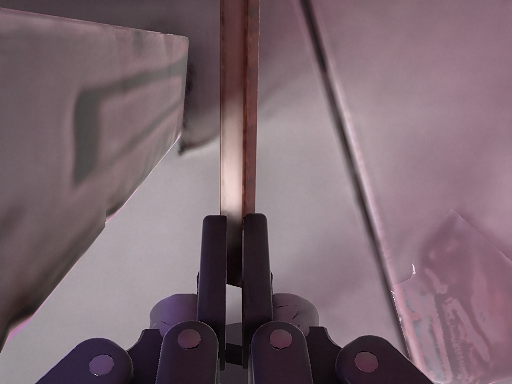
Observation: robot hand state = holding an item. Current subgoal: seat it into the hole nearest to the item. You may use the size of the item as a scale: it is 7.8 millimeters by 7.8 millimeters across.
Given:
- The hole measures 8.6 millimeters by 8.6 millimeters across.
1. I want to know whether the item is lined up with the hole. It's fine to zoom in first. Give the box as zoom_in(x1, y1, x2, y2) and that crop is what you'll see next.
zoom_in(120, 154, 350, 384)
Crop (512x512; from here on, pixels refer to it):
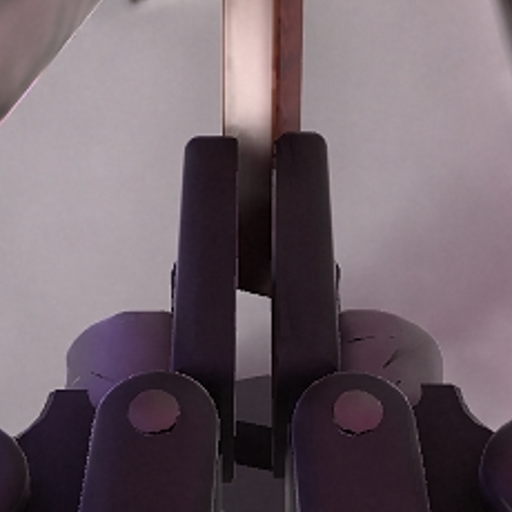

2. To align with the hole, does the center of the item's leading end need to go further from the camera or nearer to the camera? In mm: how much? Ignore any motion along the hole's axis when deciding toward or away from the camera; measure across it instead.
4 mm further

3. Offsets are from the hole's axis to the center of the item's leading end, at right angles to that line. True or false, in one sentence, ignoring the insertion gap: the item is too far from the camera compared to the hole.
False, it is not too far from the camera.
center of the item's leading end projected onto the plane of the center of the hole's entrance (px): (214, 453)

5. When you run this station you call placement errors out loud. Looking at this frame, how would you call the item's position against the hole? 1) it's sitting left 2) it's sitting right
1

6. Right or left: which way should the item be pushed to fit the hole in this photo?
It should be pushed to the right.
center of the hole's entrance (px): (260, 446)
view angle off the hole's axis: 44.8 degrees
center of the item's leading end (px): (260, 281)
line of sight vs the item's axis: 60.2 degrees
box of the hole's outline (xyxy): [228, 419, 290, 474]
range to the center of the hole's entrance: 20.1 cm

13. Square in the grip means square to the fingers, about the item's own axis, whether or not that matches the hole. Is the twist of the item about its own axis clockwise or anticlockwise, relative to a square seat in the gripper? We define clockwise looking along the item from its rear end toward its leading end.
clockwise

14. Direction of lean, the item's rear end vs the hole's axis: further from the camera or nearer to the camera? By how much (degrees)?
7.7 degrees further

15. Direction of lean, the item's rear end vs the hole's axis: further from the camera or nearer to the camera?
further

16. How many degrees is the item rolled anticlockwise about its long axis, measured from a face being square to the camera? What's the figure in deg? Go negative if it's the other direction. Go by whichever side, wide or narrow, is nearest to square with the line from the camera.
-26.0

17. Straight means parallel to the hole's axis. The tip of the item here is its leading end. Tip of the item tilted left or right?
Right

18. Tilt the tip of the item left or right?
Left
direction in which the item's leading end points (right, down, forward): [-0.02, 0.93, 0.36]
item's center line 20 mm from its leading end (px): (261, 143)
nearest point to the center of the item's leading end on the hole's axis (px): (309, 276)

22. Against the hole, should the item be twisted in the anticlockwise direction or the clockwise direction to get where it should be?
anticlockwise
